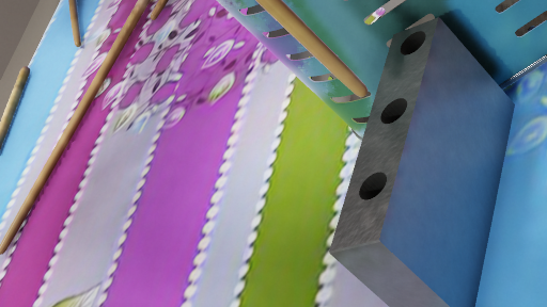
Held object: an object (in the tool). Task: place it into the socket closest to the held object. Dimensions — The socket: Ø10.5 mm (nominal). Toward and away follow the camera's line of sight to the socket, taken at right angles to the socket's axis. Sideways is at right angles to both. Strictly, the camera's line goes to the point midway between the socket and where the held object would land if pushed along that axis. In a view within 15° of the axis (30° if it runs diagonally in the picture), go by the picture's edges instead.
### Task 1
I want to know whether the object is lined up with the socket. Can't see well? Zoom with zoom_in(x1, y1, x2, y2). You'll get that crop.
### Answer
zoom_in(290, 10, 440, 160)
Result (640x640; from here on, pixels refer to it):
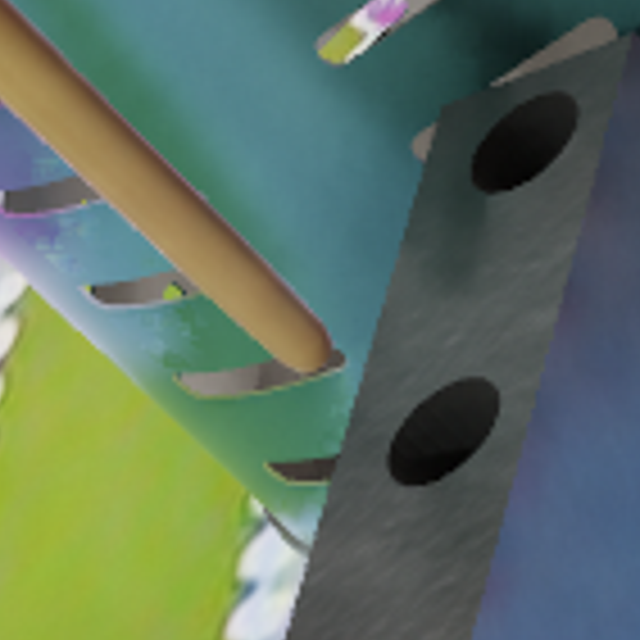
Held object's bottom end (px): [321, 361]
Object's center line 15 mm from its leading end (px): [194, 234]
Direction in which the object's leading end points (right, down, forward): [0.66, 0.60, 0.44]
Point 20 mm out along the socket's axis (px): [285, 267]
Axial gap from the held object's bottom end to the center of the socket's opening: 11 mm
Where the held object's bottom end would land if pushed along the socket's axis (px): [409, 452]
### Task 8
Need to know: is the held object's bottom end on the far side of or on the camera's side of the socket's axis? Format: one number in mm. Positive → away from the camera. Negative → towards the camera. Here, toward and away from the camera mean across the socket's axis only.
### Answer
1
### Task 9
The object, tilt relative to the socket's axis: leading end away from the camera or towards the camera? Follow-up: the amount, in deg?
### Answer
3 deg towards
